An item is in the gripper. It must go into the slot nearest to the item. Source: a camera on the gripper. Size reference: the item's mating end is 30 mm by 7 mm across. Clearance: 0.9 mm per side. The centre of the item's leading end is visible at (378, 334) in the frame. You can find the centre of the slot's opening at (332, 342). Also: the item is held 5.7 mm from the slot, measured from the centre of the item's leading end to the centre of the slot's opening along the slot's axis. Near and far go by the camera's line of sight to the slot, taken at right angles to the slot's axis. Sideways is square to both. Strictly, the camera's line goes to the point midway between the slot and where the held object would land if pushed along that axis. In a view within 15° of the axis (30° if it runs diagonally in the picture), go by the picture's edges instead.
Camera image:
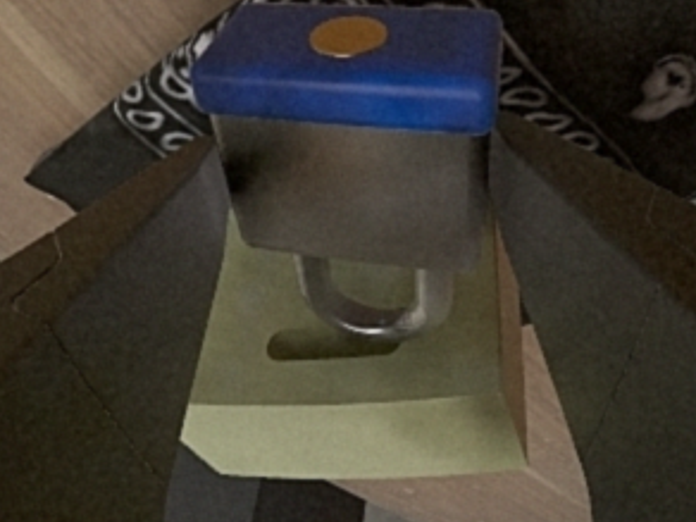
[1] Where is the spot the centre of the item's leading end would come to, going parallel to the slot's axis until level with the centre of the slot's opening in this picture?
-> (386, 348)
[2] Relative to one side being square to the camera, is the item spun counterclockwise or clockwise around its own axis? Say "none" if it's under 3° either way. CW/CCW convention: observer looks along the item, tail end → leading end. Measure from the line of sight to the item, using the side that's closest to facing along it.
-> clockwise
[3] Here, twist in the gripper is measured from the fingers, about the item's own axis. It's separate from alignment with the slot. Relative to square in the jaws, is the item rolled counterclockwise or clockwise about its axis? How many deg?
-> clockwise, 15°
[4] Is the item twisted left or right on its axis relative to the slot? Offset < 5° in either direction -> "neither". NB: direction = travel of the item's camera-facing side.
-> left
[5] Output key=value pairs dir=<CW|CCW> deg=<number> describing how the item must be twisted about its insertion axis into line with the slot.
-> dir=CCW deg=7
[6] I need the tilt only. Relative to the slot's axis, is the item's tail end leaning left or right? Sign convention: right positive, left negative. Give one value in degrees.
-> 12
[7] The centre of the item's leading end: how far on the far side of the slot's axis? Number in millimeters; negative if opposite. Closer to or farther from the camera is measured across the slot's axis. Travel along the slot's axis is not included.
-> -8.7
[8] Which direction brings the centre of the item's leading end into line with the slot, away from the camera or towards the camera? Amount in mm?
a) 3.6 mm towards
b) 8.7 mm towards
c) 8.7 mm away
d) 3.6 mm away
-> c
